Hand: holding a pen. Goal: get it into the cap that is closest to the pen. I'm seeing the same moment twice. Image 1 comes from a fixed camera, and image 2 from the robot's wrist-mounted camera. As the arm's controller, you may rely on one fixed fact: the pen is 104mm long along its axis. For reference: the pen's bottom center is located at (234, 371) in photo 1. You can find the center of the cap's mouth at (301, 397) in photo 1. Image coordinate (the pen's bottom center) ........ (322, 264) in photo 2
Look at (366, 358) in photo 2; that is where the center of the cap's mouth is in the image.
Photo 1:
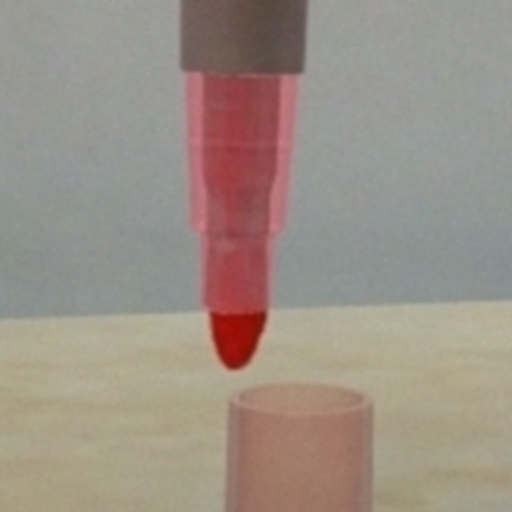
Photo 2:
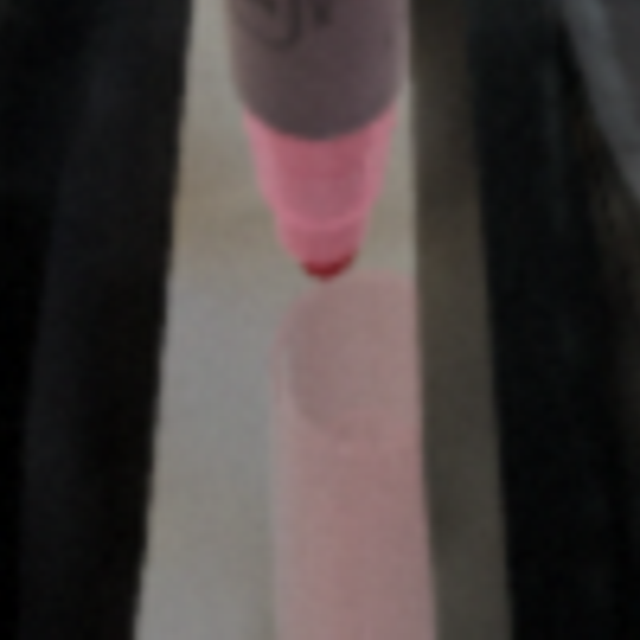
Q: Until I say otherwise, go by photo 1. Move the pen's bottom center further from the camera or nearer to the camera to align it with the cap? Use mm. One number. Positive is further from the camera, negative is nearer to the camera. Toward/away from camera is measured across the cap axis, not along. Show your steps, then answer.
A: Photo 1: bottom at (234, 371), cap at (301, 397)
Photo 2: bottom at (322, 264), cap at (366, 358)
Let g be the gap along the axis, d the offset away from photo 1's camera, and s the offset to the right in photo 1
s ≈ -5.9 mm
In photo 1 it looks 2.1 mm out along the axis: 0.98 g + 0.22 d = 2.1
In photo 2 it looks -2.9 mm across the axis (right is positive): 0.66 d + 0.75 s = -2.9
Solving: g = 1.6 mm, d = 2.3 mm
So: -2.3
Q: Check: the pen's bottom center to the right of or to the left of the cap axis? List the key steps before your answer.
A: Bottom at (234, 371), cap at (301, 397)
Gap along the axis ≈ 1.7 mm
Pushed straight in, it lands at (233, 390)
Its miss has a component of 67.5 px to the left
Scale that way ≈ 11.49 px/mm
Offset = 67.5 / 11.49 = 5.9 mm
So: Left
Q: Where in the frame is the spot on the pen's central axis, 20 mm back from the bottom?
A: (240, 142)
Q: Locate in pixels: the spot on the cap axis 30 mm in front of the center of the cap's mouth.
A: (308, 50)
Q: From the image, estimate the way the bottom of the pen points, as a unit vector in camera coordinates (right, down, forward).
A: [-0.03, 1.00, -0.01]
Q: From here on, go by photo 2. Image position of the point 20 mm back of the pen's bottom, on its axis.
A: (319, 110)
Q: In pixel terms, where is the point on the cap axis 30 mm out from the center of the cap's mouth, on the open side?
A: (367, 121)
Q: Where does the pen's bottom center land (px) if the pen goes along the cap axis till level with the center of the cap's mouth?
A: (322, 276)
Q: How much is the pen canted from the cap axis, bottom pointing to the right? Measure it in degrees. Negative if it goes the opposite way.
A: 0
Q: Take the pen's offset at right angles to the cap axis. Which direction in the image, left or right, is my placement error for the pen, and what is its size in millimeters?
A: Left, 2.9 mm
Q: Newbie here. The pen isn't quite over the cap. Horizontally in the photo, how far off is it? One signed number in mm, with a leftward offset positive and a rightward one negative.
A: +2.9 mm
